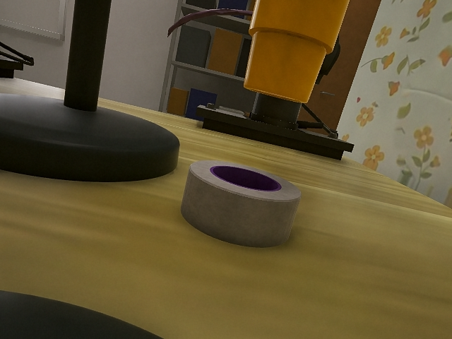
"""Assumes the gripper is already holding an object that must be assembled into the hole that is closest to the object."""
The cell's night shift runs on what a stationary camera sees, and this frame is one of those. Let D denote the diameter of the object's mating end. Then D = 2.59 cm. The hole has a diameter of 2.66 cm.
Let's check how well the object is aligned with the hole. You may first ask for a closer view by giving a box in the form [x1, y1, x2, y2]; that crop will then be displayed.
[130, 0, 410, 280]
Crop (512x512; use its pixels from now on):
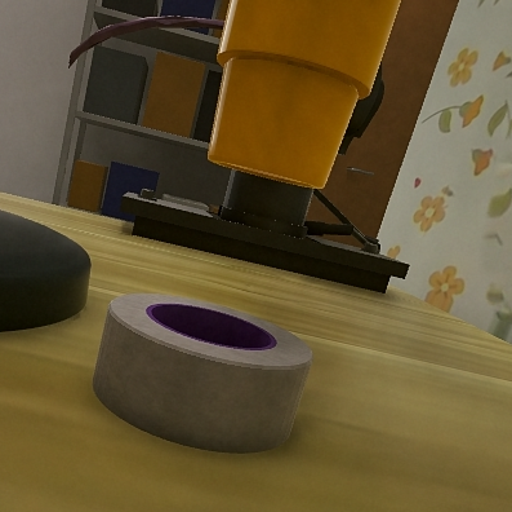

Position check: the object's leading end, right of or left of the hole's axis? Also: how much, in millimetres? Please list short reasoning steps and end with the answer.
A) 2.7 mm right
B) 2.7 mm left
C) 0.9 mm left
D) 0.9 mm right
Lower end at x=264, y=174, hole at x=211, y=324
Gap along the axis ≈ 32.9 mm
Pushed straight in, it lands at x=223, y=327
Its miss has a component of 12.6 px right
Scale that way ≈ 4.63 px/mm
Offset = 12.6 / 4.63 = 2.7 mm
Answer: A

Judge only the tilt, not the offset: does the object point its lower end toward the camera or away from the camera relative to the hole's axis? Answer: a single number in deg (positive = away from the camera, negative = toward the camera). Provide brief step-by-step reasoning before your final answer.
Lower end at x=264, y=174
20 mm back along its center line: x=293, y=71
If it were straight, that would be at x=292, y=71
The difference has a component of 0.3 px away from the camera
At about 1.17 px/mm, that's 0.3 / 1.17 = 0.3 mm
Its upper end leans asin(0.3 / 20) = 1° that way, so its lower end points toward the camera
Answer: -1

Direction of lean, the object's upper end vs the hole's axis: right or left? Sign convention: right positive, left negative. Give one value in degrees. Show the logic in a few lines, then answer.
Lower end at x=264, y=174
20 mm back along its center line: x=293, y=71
If it were straight, that would be at x=292, y=71
The difference has a component of 1.3 px right
At about 5.17 px/mm, that's 1.3 / 5.17 = 0.3 mm
Its upper end leans asin(0.3 / 20) = 1° that way, so its lower end points left
Answer: 1

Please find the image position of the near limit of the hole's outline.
x=206, y=340

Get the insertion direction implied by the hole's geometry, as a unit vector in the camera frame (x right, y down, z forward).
[-0.23, 0.94, 0.23]

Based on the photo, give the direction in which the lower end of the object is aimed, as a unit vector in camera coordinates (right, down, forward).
[-0.24, 0.94, 0.22]

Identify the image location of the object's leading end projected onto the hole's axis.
x=251, y=171
